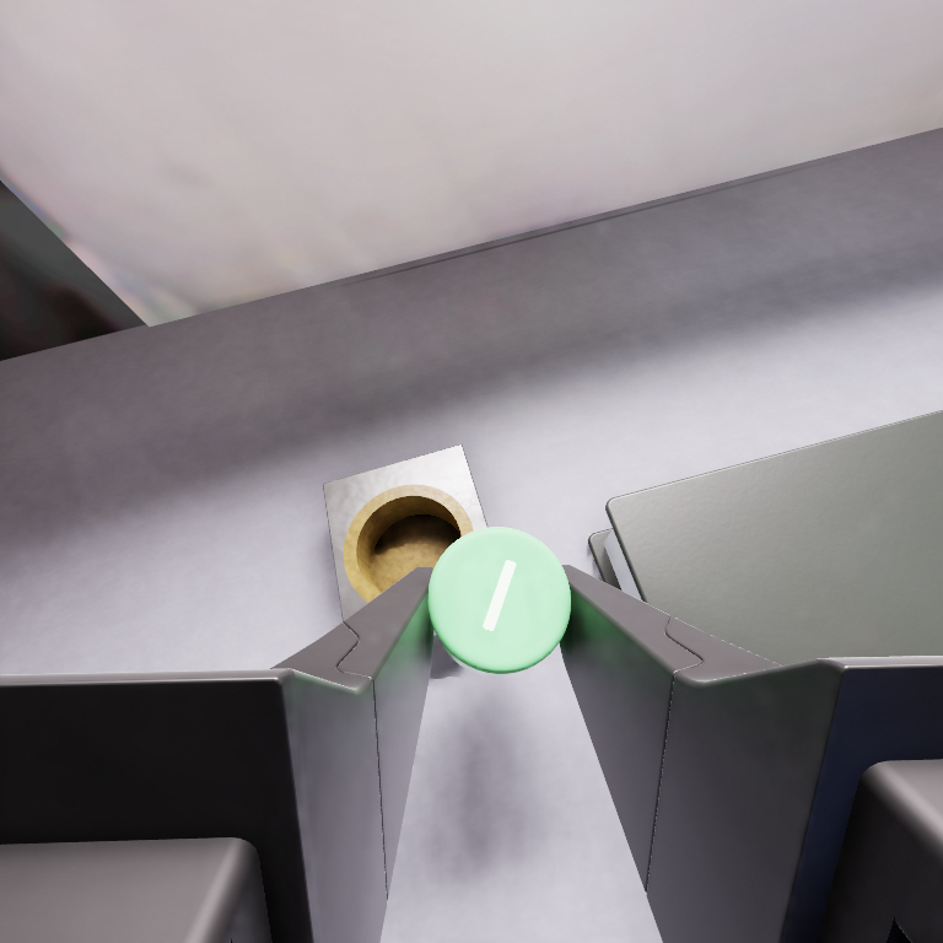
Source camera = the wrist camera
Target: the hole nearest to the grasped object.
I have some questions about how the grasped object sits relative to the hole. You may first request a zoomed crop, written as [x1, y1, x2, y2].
[280, 260, 800, 780]
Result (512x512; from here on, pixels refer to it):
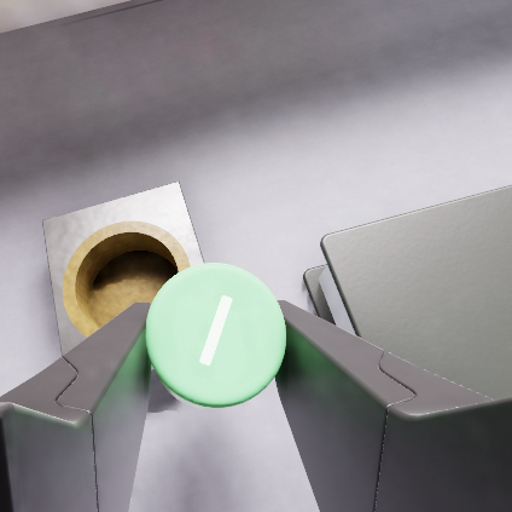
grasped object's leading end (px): (208, 348)
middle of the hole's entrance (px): (126, 280)
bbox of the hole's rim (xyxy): [75, 232, 178, 334]
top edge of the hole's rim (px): (129, 232)
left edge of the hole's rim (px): (75, 281)
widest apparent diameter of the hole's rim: 107 px
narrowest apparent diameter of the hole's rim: 98 px
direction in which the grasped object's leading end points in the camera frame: [-0.02, 0.42, 0.91]
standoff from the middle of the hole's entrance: 15.1 mm
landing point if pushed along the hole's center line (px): (210, 357)

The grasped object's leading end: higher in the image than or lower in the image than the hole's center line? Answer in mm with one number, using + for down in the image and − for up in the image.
+23.1

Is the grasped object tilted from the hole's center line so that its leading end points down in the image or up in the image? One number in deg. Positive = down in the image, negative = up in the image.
-1
